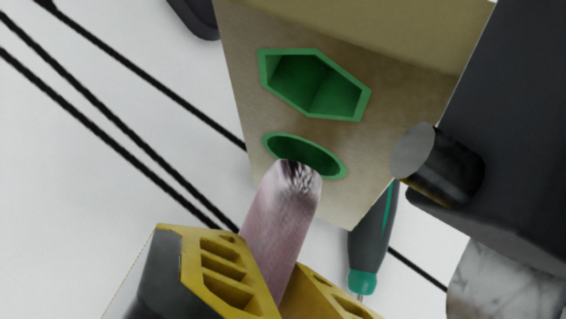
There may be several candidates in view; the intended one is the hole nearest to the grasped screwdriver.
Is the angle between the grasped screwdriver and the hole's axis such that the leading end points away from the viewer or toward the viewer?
Toward

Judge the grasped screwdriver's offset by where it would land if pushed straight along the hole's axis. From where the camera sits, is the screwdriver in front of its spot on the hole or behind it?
behind

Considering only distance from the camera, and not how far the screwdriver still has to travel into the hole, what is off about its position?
It is too far from the camera

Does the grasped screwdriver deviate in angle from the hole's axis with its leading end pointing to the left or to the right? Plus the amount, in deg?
1° left
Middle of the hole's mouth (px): (303, 156)
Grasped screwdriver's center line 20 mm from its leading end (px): (276, 225)
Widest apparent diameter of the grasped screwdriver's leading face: 49 px
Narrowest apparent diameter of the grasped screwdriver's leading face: 14 px
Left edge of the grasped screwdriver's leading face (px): (277, 157)
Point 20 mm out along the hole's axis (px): (277, 216)
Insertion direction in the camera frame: [0.39, -0.86, 0.32]
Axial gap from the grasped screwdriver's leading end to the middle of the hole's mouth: 1.5 mm
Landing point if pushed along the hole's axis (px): (302, 162)
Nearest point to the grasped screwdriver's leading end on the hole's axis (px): (301, 161)
